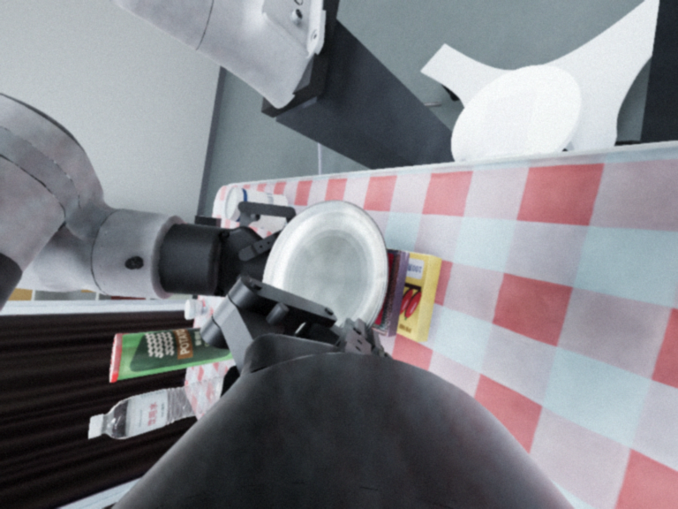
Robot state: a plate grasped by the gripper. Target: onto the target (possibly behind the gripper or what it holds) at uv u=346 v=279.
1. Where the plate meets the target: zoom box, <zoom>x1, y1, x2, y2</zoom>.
<zoom>240, 150, 470, 380</zoom>
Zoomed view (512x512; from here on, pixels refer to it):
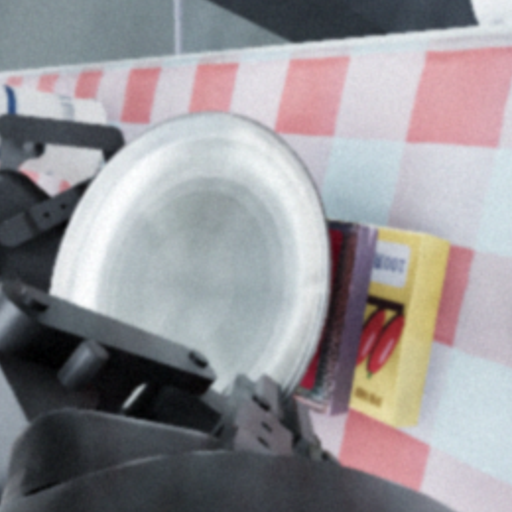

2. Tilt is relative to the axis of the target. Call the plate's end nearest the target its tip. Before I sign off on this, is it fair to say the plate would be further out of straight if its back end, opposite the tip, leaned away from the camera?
No

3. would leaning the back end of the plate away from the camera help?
yes

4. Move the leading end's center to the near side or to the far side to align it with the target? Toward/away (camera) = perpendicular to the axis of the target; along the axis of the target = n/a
Far side

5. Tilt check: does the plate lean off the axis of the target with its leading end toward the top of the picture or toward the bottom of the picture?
Down

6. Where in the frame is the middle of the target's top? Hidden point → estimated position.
(237, 288)

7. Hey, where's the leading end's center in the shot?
(188, 288)

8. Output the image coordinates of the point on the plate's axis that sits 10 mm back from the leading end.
(171, 283)

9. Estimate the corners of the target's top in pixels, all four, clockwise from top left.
(173, 193), (364, 223), (327, 419), (148, 333)

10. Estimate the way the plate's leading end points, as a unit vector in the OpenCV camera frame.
[0.61, 0.26, 0.75]

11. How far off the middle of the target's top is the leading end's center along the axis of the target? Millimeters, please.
46.3 mm

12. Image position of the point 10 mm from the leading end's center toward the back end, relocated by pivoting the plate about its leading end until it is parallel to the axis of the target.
(168, 287)

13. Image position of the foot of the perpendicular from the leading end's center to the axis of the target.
(159, 283)

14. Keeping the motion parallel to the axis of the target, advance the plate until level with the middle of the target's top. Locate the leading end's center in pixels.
(267, 292)
